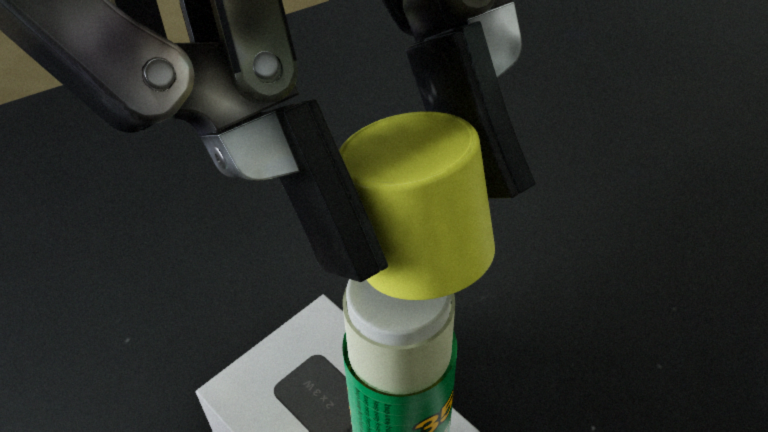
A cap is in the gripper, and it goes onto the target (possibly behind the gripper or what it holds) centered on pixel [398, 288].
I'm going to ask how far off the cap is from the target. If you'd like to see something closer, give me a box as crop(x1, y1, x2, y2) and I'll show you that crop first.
crop(180, 82, 530, 432)
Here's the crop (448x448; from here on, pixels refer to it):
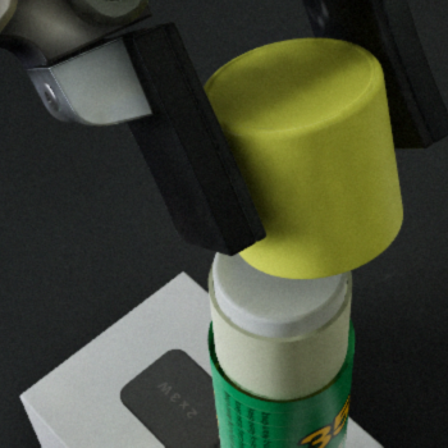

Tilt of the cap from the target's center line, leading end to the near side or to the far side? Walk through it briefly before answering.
Leading end at (317, 221)
20 mm back along its center line: (298, 127)
If it were straight, that would be at (319, 143)
The difference has a component of 18.8 px to the far side
At about 4.41 px/mm, that's 18.8 / 4.41 = 4.3 mm
Its top leans asin(4.3 / 20) = 12° that way, so its leading end points to the near side
Answer: near side

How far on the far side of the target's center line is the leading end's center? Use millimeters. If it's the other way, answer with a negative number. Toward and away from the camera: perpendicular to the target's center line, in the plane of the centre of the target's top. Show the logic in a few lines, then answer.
Leading end at (317, 221), target at (279, 264)
Gap along the axis ≈ 10.1 mm
Pushed straight on, it lands at (316, 255)
Its miss has a component of 9.1 px to the far side
Scale that way ≈ 4.38 px/mm
Offset = 9.1 / 4.38 = 2.1 mm
Answer: 2.1

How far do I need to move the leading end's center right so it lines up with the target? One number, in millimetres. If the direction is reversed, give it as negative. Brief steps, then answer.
Leading end at (317, 221), target at (279, 264)
Gap along the axis ≈ 10.1 mm
Pushed straight on, it lands at (316, 255)
Its miss has a component of 36.3 px right
Scale that way ≈ 5.43 px/mm
Offset = 36.3 / 5.43 = 6.7 mm
Answer: -6.7

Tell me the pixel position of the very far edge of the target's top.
(281, 211)

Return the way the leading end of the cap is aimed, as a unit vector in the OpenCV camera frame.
[0.19, 0.80, 0.57]

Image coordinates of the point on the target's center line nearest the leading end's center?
(279, 230)

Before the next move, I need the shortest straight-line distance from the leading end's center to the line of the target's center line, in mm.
7.0
